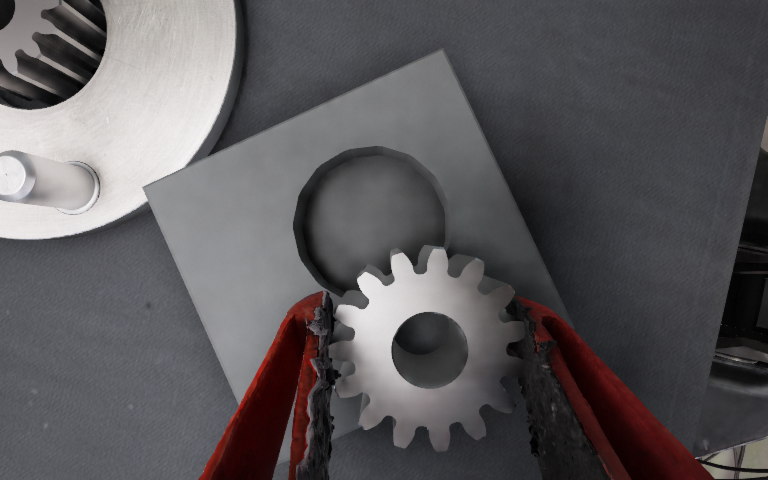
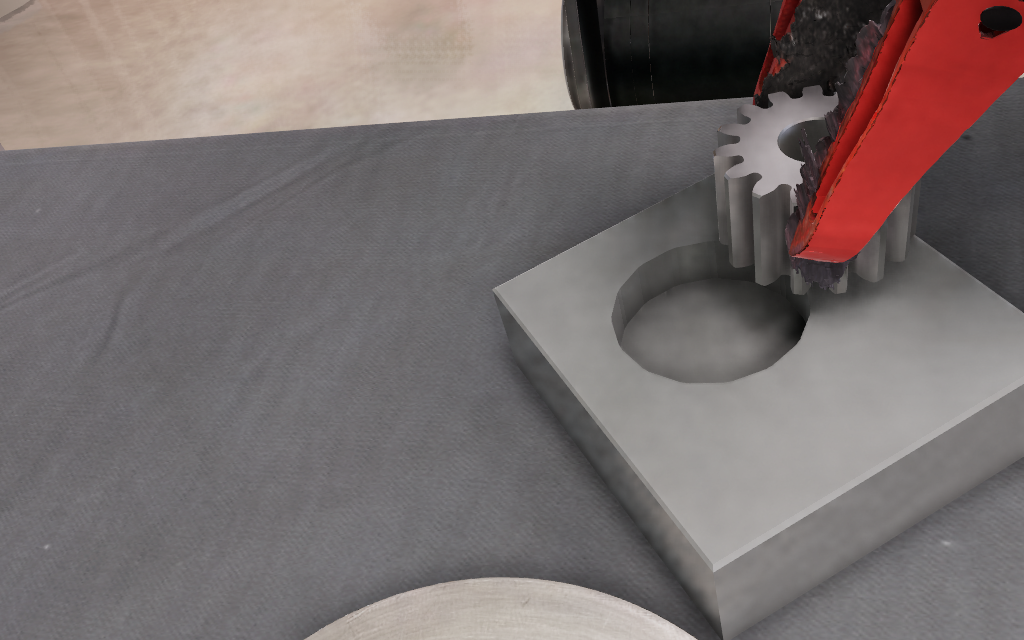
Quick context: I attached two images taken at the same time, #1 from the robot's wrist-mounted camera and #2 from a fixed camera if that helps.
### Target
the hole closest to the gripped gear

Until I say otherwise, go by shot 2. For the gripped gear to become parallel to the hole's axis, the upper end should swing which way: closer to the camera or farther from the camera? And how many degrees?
1 deg closer
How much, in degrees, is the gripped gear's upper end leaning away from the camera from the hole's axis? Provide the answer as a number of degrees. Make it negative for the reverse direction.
1
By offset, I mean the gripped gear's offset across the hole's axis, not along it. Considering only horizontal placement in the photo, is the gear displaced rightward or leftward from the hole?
It's displaced rightward.
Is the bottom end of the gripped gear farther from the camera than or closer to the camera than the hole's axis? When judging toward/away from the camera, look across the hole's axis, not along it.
farther
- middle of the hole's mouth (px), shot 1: (372, 224)
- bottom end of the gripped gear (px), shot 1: (420, 325)
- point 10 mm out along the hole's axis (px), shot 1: (370, 222)
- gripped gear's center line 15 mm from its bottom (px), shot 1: (425, 338)
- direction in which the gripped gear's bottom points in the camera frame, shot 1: [0.00, 0.00, 1.00]
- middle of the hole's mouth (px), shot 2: (708, 308)
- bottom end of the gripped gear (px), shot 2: (814, 230)
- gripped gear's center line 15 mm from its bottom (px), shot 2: (815, 178)
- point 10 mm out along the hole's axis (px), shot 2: (704, 276)
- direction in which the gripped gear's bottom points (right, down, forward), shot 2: [0.19, 0.69, 0.70]
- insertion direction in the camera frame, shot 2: [0.22, 0.68, 0.70]
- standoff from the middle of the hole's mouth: 5 mm
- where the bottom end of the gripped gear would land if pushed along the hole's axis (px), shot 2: (814, 247)
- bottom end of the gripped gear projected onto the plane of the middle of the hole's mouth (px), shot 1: (418, 322)
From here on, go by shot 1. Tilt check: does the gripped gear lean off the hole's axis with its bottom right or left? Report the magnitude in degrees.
1 deg left
